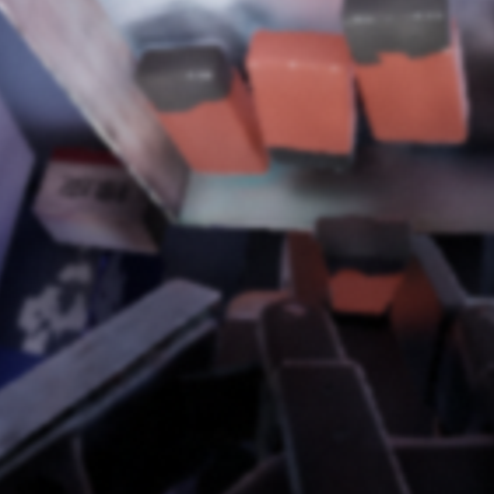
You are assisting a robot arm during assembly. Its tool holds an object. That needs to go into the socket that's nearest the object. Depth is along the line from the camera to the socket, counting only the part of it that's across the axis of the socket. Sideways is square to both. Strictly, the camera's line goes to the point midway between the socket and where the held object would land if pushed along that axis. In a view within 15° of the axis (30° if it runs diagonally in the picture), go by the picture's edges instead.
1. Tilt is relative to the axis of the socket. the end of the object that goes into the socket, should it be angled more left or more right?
right
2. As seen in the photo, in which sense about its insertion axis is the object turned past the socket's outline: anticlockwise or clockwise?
anticlockwise
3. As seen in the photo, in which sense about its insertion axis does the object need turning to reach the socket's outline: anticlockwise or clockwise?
clockwise
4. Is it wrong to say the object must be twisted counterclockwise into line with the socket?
Yes
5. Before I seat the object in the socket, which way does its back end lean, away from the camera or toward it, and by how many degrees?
Toward the camera, by 16 degrees.
